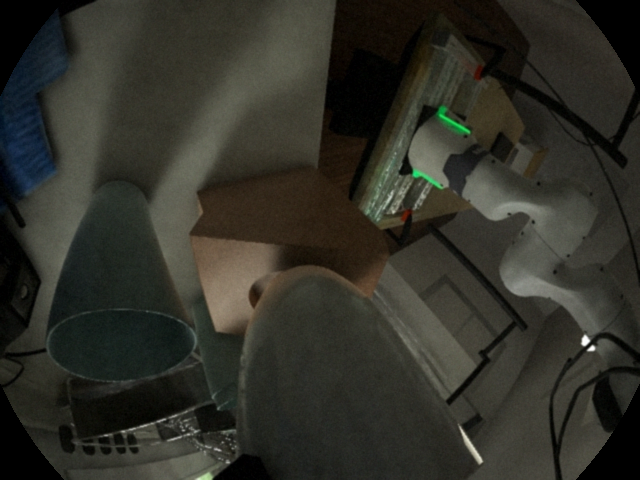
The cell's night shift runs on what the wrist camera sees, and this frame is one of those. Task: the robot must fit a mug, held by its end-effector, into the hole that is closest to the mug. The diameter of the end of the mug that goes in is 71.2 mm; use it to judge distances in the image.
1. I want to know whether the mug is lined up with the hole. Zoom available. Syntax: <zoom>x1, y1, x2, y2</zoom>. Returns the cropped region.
<zoom>100, 130, 450, 480</zoom>
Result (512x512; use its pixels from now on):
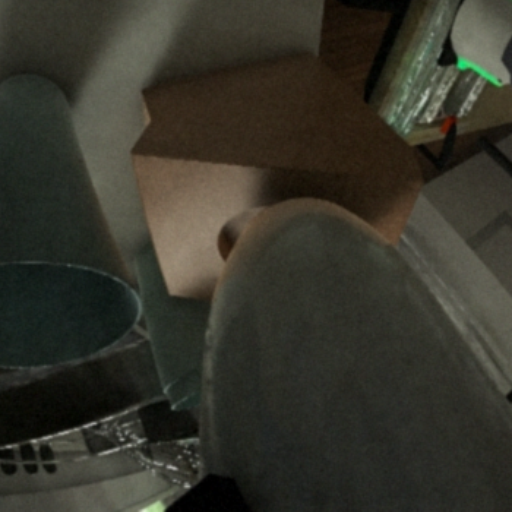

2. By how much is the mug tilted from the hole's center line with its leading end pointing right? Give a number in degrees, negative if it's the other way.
-9

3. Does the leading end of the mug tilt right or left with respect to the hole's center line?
Left

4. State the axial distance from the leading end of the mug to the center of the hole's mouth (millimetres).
11 mm

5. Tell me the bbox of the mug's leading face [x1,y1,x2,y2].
[239, 196, 357, 289]

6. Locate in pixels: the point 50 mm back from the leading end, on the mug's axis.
(319, 322)

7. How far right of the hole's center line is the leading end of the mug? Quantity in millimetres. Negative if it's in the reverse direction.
11

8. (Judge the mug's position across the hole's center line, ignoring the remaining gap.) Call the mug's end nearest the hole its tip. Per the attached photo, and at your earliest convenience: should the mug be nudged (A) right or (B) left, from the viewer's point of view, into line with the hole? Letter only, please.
B

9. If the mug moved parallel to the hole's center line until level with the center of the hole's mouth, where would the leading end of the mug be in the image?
(300, 231)

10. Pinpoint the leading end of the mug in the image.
(299, 247)

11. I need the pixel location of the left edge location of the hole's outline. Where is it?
(217, 247)

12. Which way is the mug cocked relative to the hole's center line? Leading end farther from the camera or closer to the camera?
Farther

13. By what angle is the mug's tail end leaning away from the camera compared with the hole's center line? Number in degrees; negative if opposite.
-12

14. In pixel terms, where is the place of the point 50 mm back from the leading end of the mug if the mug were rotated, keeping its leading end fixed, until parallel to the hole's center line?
(299, 336)

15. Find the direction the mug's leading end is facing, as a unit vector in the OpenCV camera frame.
[-0.20, -0.42, 0.89]

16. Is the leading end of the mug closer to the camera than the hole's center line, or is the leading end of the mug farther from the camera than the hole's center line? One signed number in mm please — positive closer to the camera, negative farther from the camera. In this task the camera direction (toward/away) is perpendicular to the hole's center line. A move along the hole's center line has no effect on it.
18

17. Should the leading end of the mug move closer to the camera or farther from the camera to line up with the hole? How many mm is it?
Farther, 18 mm

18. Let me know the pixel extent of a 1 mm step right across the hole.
1.8

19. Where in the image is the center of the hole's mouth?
(279, 251)
